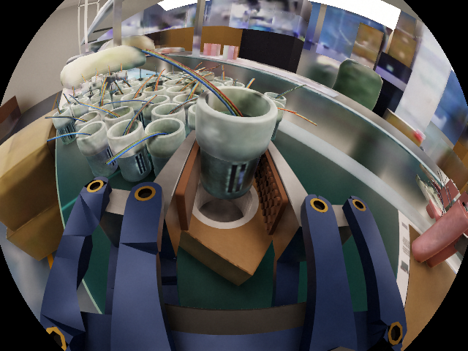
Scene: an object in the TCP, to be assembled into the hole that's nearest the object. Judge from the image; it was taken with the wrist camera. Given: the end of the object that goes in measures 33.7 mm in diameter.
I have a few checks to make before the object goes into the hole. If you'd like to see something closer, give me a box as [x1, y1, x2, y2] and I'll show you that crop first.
[90, 0, 330, 240]
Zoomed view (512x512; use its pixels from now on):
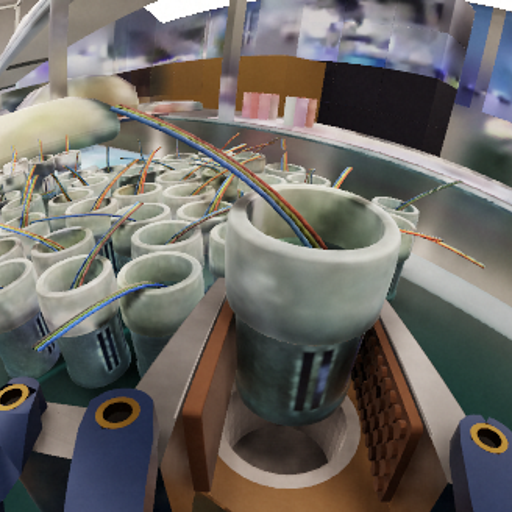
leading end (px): [291, 378]
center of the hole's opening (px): [285, 419]
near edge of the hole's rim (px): [277, 474]
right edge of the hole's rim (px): [347, 427]
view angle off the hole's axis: 38°
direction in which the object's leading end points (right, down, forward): [-0.13, 0.63, 0.77]
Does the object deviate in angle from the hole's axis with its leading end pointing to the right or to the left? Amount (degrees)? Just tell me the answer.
0°
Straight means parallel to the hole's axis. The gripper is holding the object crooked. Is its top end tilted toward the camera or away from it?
toward
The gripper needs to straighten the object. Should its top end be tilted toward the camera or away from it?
away
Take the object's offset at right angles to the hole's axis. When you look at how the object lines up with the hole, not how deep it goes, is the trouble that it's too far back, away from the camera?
Yes
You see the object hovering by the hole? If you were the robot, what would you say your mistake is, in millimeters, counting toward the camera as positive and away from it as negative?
-13 mm
